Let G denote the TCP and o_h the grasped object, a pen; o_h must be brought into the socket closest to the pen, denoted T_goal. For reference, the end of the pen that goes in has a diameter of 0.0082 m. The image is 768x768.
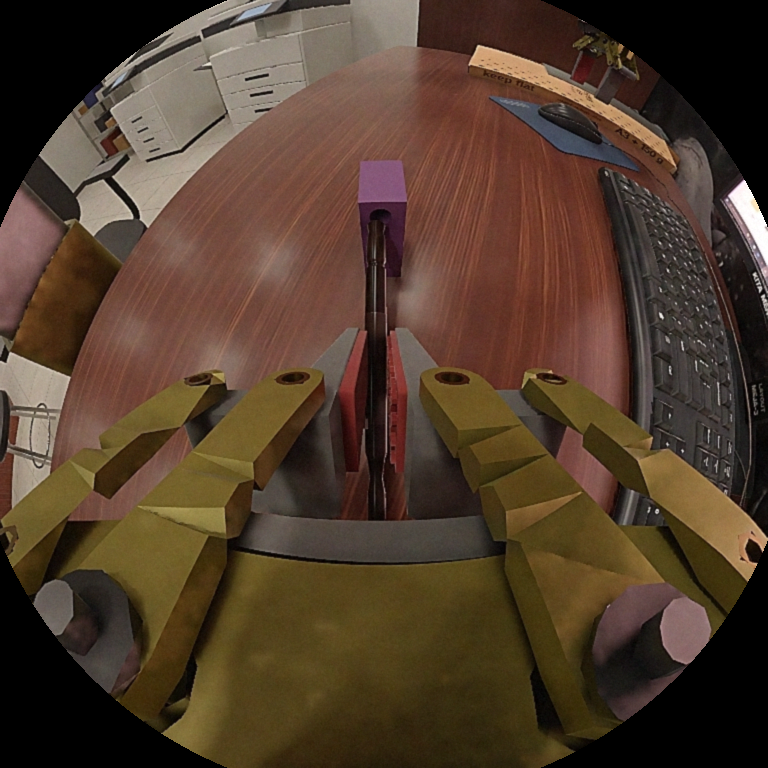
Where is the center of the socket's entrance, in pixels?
[380, 216]
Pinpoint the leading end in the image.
[376, 223]
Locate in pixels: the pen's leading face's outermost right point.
[385, 223]
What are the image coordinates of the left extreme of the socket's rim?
[369, 217]
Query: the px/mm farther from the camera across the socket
1.6
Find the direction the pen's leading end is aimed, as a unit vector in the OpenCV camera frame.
[0.00, -1.00, 0.02]
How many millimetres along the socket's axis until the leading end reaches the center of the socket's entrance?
1.6 mm
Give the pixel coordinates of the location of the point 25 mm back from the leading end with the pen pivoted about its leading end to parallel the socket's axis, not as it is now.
[376, 265]
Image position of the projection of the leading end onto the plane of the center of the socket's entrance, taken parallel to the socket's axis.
[376, 221]
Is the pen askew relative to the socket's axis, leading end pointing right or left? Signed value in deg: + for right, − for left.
1
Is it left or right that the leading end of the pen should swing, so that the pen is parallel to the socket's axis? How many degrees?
1 degree left
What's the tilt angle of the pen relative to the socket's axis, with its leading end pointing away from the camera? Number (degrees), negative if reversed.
-13
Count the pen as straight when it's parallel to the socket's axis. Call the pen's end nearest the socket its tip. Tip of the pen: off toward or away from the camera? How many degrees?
Toward, 13°
